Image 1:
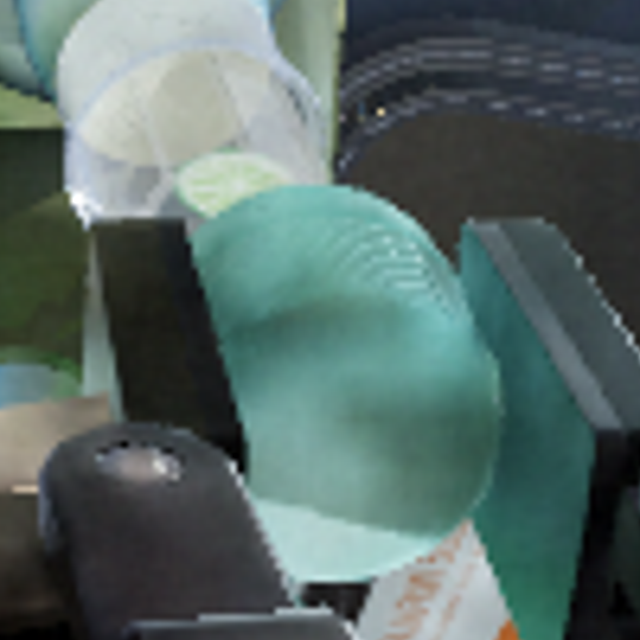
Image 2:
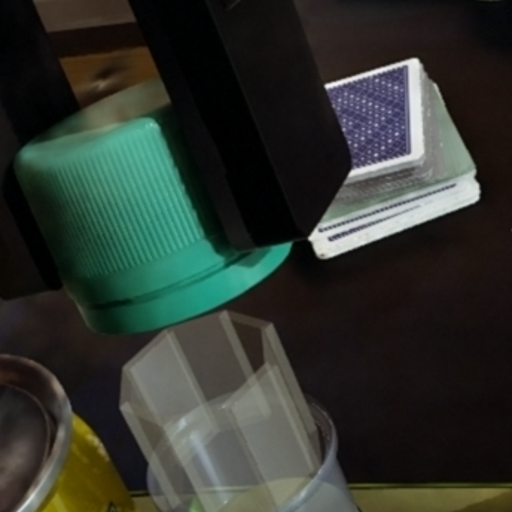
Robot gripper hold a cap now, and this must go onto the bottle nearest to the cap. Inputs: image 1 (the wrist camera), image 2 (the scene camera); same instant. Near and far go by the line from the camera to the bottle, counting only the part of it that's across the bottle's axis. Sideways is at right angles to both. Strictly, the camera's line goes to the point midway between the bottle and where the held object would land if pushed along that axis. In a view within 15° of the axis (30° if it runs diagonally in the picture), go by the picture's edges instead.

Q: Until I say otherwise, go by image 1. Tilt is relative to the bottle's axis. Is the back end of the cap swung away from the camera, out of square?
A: No

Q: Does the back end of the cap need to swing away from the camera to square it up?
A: Yes

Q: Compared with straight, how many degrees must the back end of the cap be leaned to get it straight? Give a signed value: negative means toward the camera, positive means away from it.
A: +13°

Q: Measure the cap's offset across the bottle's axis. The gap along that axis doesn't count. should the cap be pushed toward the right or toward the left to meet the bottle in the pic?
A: toward the left
